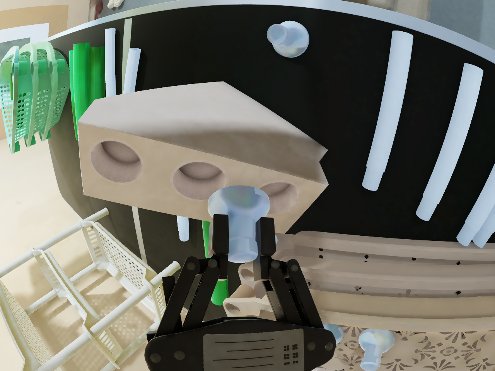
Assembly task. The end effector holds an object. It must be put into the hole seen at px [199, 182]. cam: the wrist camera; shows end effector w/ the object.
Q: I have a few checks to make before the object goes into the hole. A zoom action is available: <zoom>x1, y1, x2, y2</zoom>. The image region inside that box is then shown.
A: <zoom>110, 70, 350, 310</zoom>
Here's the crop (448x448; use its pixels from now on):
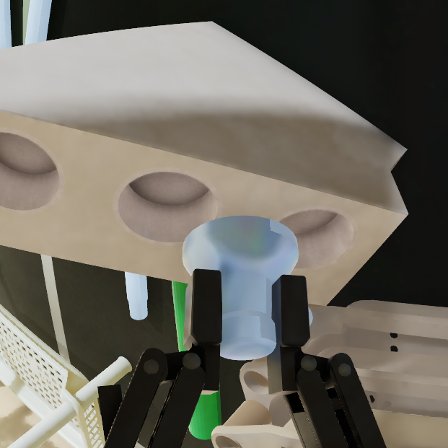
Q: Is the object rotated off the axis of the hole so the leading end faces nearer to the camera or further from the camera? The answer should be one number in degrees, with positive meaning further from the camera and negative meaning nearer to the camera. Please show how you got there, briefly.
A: Leading end at (240, 249)
30 mm back along its center line: (244, 341)
If it were straight, that would be at (247, 335)
The difference has a component of 6.9 px further from the camera
At about 1.76 px/mm, that's 6.9 / 1.76 = 3.9 mm
Its tail end leans asin(3.9 / 30) = 7° that way, so its leading end points nearer to the camera
Answer: -7
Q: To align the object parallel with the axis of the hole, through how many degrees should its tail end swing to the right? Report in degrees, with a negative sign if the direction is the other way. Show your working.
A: Leading end at (240, 249)
30 mm back along its center line: (244, 341)
If it were straight, that would be at (247, 335)
The difference has a component of 1.9 px to the left
At about 3.68 px/mm, that's 1.9 / 3.68 = 0.5 mm
Its tail end leans asin(0.5 / 30) = 1° that way, so its leading end points to the right
Answer: 1
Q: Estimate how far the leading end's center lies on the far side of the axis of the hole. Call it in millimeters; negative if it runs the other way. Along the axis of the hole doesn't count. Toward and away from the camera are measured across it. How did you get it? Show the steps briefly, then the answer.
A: Leading end at (240, 249), hole at (167, 209)
Gap along the axis ≈ 25.9 mm
Pushed straight in, it lands at (235, 191)
Its miss has a component of 18.3 px nearer to the camera
Scale that way ≈ 2.04 px/mm
Offset = 18.3 / 2.04 = 9.0 mm
Answer: -9.0
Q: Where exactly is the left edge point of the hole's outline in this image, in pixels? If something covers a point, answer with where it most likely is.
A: (118, 209)
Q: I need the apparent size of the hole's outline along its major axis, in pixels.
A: 100 px
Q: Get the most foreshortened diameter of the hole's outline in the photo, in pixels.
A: 70 px
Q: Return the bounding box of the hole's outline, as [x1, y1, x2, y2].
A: [117, 171, 217, 242]
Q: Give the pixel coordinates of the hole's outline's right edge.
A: (217, 209)
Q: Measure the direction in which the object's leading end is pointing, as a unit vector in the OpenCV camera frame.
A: [-0.06, -0.81, 0.59]
